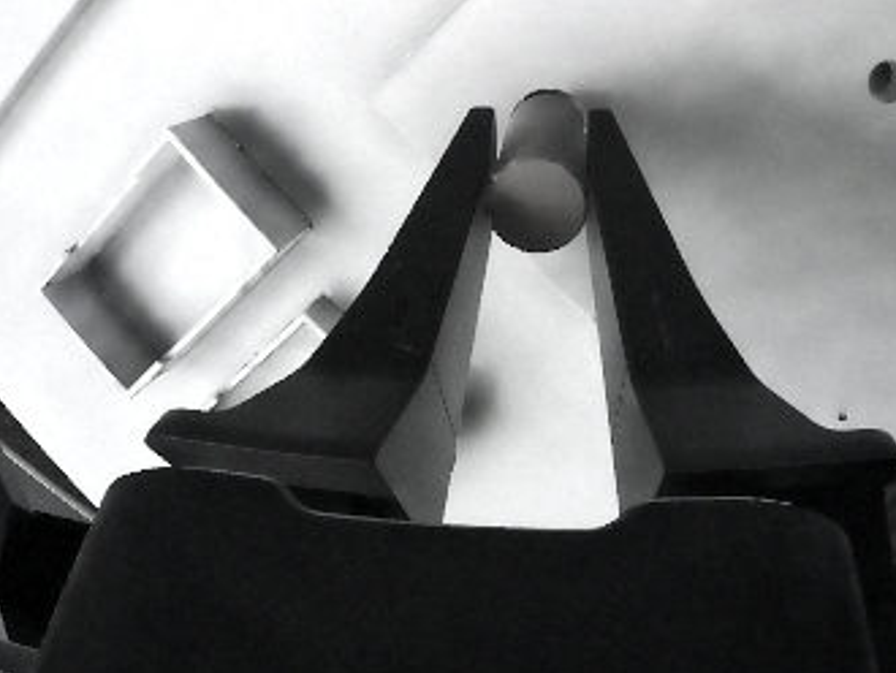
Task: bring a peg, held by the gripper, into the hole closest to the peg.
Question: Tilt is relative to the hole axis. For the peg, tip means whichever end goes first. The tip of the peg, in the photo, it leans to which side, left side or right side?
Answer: left

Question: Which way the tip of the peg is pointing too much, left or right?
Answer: It points too much to the left.

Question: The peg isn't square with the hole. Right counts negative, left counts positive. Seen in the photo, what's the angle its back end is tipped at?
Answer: -4.2°

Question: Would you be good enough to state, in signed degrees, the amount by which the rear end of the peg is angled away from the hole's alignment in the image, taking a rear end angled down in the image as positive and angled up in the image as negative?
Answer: +3.6°

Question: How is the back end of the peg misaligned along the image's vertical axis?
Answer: Tilted down
